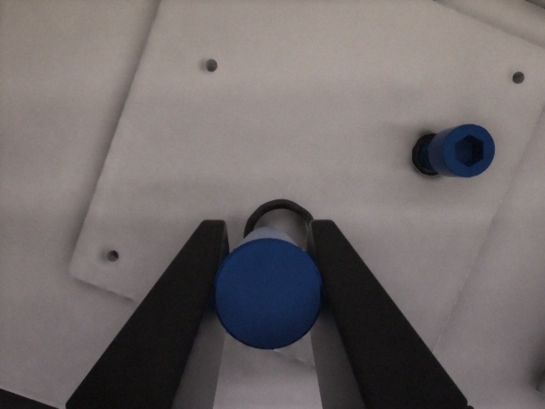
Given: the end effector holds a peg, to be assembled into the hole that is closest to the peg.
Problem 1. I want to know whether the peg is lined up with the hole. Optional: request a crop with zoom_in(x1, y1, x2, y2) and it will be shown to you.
zoom_in(110, 149, 370, 409)
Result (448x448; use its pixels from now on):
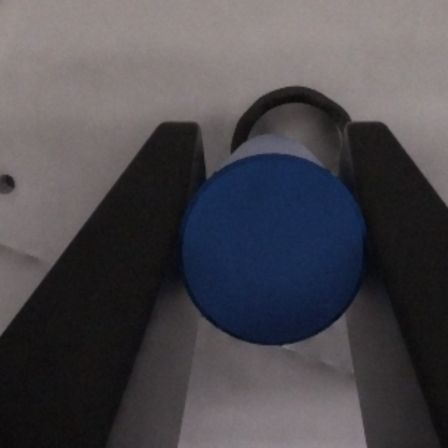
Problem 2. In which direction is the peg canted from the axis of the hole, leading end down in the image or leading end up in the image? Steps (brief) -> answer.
Leading end at [272, 182]
30 mm back along its center line: [272, 211]
If it were straight, that would be at [272, 243]
The difference has a component of 31.4 px up in the image
At about 8.55 px/mm, that's 31.4 / 8.55 = 3.7 mm
Its back end leans asin(3.7 / 30) = 7° that way, so its leading end points down in the image
So: Down
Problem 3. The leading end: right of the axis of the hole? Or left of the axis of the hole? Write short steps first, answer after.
Leading end at [272, 182], hole at [295, 152]
Gap along the axis ≈ 4.1 mm
Pushed straight in, it lands at [271, 176]
Its miss has a component of 23.6 px left
Scale that way ≈ 5.89 px/mm
Offset = 23.6 / 5.89 = 4.0 mm
So: Left
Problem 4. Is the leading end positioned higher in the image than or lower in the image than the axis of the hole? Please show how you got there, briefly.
Leading end at [272, 182], hole at [295, 152]
Gap along the axis ≈ 4.1 mm
Pushed straight in, it lands at [271, 176]
Its miss has a component of 24.1 px down in the image
Scale that way ≈ 5.8 px/mm
Offset = 24.1 / 5.8 = 4.2 mm
So: Lower
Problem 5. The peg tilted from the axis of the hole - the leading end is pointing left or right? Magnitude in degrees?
0°
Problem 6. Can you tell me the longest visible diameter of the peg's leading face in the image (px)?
97 px
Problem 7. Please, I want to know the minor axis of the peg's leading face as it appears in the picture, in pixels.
96 px
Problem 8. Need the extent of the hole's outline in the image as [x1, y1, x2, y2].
[245, 103, 344, 201]
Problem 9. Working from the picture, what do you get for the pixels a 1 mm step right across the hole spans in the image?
5.9
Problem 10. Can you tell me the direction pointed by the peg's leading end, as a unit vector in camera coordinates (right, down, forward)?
[-0.02, 0.03, 1.00]
